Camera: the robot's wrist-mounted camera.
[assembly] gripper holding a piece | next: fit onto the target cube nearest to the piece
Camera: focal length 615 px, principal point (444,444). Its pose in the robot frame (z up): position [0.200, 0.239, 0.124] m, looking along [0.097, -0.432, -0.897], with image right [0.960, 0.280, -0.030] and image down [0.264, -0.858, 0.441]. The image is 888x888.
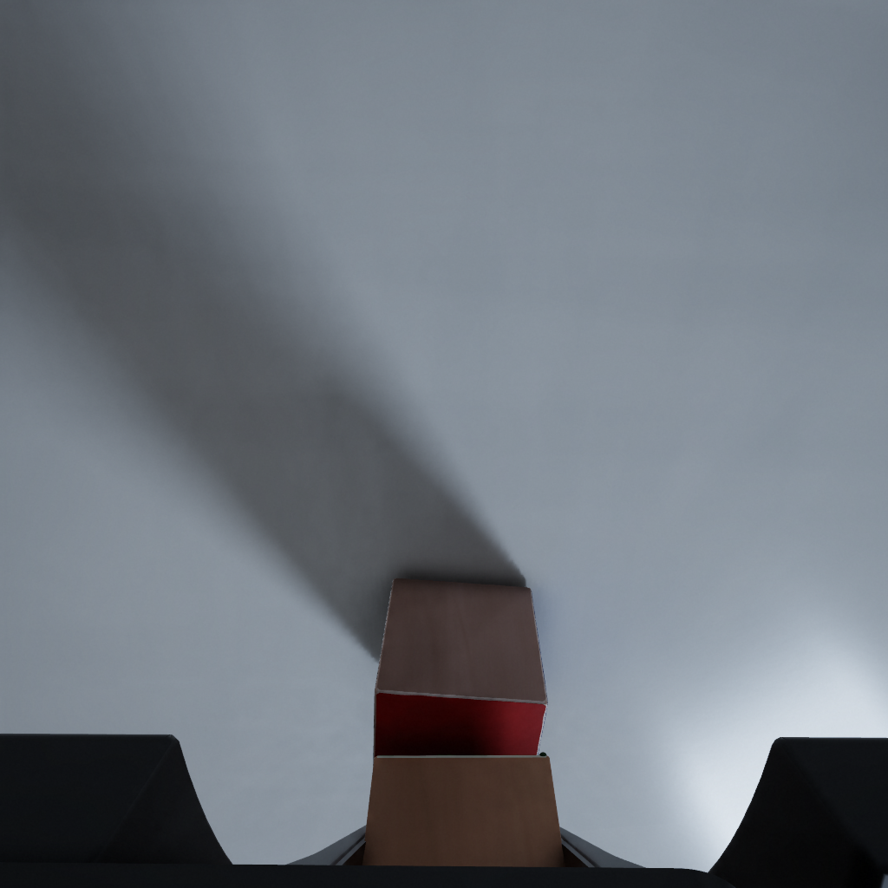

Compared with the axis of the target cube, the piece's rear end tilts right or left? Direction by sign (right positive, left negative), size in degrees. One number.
1
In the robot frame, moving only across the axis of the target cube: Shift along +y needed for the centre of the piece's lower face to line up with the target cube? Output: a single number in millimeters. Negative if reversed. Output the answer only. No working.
5.1
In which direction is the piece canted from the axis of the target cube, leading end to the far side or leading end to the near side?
near side
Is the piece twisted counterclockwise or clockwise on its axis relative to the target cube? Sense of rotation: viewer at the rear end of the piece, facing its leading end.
counterclockwise
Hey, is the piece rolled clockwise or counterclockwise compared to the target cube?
counterclockwise
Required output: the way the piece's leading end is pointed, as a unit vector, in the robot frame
[-0.04, 0.06, -1.00]
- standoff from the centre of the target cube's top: 7.6 mm
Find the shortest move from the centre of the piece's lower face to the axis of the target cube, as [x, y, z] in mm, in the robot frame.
[-3.4, 5.1, 0.0]
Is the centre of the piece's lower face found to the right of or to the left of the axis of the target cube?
right
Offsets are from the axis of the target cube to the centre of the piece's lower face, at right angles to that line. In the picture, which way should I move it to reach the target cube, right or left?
left
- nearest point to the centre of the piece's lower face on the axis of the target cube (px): (454,785)
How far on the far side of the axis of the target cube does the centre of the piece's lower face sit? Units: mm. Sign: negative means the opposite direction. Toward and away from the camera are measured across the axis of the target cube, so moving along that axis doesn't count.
5.8
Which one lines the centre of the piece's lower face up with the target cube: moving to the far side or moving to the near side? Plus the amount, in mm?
near side, 5.8 mm
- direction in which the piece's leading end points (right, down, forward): [0.01, -0.50, 0.87]
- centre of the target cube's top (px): (455,755)
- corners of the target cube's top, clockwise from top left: (373,690), (549,702), (527,813), (371,803)
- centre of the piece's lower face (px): (462,801)
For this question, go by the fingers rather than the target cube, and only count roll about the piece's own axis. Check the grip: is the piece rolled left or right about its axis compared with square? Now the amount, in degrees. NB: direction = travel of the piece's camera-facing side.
left, 1 degree
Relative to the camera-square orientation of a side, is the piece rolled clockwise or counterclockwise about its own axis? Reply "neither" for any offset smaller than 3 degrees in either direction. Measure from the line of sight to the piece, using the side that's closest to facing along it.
neither
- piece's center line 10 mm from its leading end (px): (462,846)
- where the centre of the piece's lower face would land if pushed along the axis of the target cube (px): (462,771)
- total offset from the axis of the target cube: 6.1 mm
